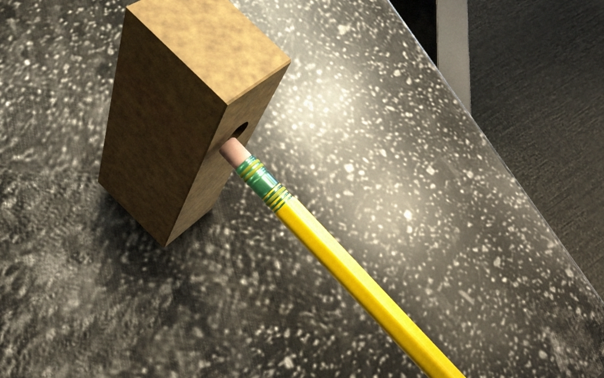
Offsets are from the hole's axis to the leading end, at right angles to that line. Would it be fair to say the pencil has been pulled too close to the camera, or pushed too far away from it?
pulled
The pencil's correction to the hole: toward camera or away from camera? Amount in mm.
Away from camera, 7.6 mm.
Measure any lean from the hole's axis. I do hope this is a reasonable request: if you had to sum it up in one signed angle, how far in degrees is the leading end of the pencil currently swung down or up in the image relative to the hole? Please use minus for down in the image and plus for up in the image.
+3°
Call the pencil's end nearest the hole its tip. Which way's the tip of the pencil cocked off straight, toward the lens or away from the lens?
Toward
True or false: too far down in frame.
True
